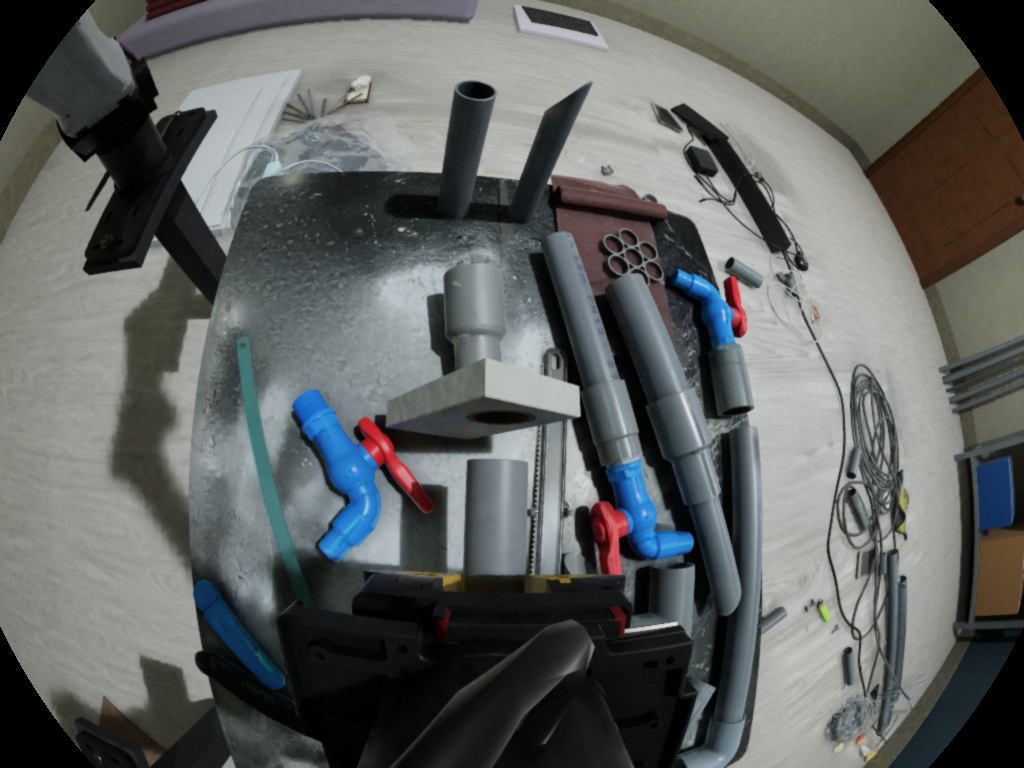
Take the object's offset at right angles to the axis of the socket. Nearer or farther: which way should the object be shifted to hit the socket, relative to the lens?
Farther
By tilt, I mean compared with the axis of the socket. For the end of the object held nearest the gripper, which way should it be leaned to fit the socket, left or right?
right
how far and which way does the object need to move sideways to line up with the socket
1.5 mm right
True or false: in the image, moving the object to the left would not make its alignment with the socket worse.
False
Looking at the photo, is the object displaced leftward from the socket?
Yes
